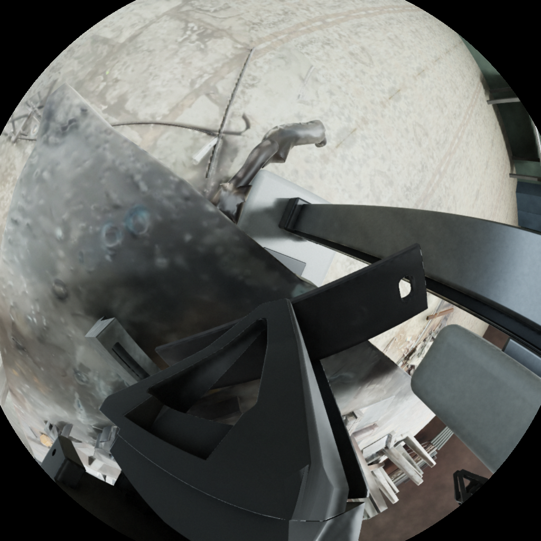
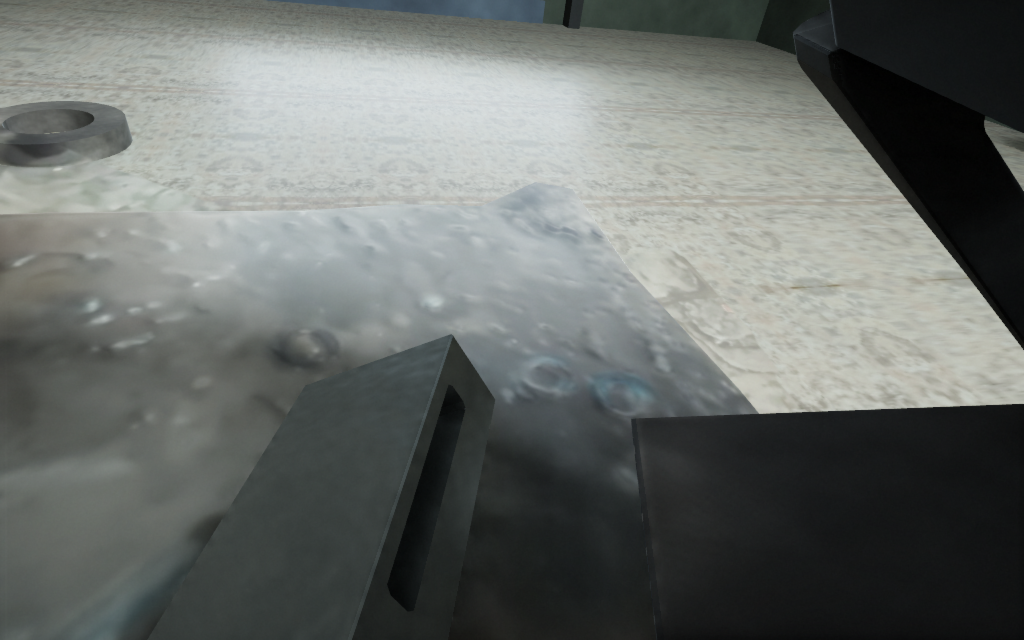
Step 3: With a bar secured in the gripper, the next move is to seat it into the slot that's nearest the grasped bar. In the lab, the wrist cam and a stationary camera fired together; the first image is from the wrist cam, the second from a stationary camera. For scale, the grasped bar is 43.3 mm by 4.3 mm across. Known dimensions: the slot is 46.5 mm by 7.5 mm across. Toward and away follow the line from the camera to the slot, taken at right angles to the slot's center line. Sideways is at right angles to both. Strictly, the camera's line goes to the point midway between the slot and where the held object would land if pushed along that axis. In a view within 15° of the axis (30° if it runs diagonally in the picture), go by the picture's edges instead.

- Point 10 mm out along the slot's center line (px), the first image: x=141, y=369
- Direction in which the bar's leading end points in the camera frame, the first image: [-0.90, 0.39, 0.17]

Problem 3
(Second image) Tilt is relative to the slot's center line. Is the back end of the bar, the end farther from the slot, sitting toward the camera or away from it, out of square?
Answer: Away from it

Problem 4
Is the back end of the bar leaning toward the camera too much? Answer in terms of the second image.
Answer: No
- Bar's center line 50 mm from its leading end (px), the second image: x=1003, y=518
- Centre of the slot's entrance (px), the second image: x=434, y=479

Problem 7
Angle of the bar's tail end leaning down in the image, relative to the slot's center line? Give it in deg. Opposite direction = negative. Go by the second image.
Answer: 10.9

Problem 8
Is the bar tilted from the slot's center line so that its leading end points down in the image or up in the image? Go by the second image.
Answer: Up
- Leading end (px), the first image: x=177, y=371
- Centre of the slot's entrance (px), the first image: x=135, y=367
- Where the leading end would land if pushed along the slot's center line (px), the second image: x=449, y=558
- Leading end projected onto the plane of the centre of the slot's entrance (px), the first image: x=151, y=367

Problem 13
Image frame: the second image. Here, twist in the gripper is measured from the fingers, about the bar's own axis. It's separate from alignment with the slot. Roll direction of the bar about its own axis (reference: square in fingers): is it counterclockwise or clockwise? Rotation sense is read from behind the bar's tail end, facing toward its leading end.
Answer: Clockwise

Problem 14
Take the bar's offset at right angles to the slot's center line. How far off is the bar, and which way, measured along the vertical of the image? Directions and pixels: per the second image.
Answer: 13.9 mm toward the bottom
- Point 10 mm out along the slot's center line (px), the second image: x=481, y=467
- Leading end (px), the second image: x=641, y=521
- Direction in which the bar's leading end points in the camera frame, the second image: [-0.98, 0.07, 0.17]

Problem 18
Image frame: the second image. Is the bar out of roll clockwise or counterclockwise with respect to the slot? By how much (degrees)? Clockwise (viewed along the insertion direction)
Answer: Clockwise, 1.2°
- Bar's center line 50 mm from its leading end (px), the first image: x=242, y=354
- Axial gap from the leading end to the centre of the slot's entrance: 35.3 mm
